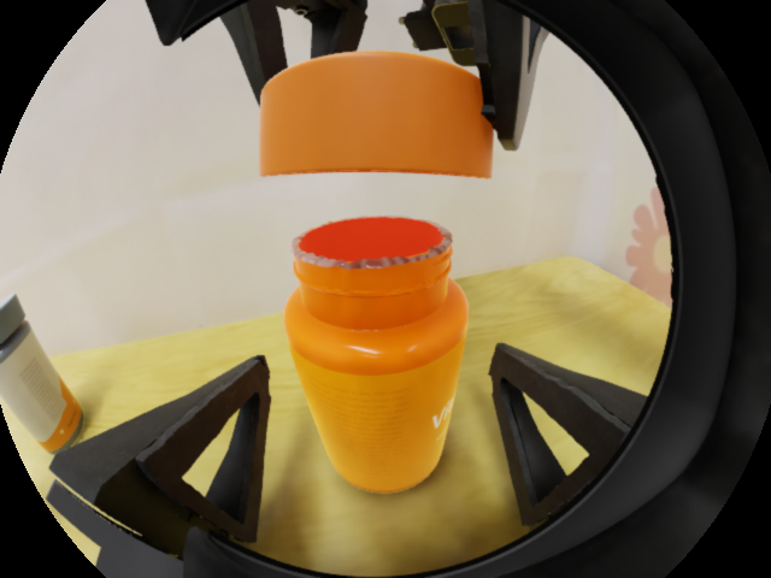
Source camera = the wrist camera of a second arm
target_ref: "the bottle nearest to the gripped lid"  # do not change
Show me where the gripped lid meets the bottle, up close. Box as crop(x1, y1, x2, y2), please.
crop(130, 30, 550, 450)
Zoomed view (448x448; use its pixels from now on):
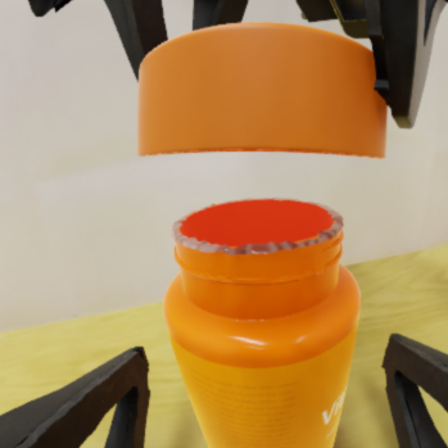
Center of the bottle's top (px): (257, 216)
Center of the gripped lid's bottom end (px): (261, 151)
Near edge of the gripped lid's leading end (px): (264, 150)
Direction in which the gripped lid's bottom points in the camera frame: [-0.02, 0.91, 0.41]
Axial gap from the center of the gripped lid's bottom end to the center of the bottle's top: 15.3 mm
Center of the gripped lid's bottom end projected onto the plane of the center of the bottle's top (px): (264, 219)
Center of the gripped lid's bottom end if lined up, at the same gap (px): (254, 150)
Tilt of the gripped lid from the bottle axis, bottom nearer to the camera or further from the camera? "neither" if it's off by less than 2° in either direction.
Nearer
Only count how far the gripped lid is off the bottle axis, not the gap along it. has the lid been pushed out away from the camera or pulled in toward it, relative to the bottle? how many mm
pulled in toward the camera, 3.2 mm
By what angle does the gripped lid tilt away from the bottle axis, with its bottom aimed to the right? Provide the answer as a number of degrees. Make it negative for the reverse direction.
-3
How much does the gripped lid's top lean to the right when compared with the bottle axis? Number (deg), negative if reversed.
3
